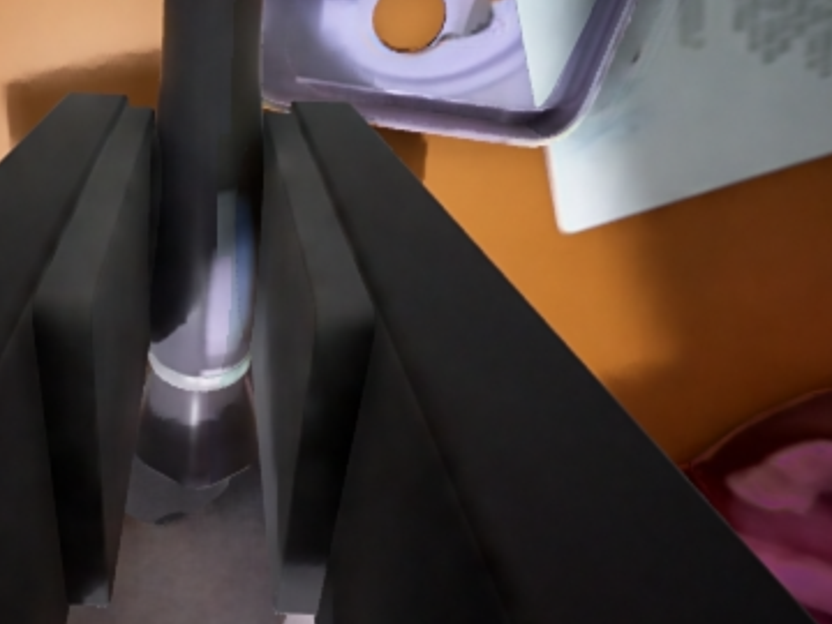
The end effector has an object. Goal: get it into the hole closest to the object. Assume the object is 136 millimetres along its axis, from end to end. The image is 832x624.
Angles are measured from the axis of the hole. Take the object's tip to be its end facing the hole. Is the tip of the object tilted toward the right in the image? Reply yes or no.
no
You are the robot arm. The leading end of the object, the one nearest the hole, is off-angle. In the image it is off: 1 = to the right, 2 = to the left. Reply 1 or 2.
2
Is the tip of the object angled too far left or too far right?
Too far left
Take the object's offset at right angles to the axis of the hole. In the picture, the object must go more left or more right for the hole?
More left
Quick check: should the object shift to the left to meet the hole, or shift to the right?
It should shift to the left.
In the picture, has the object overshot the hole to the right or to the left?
It has overshot to the right.
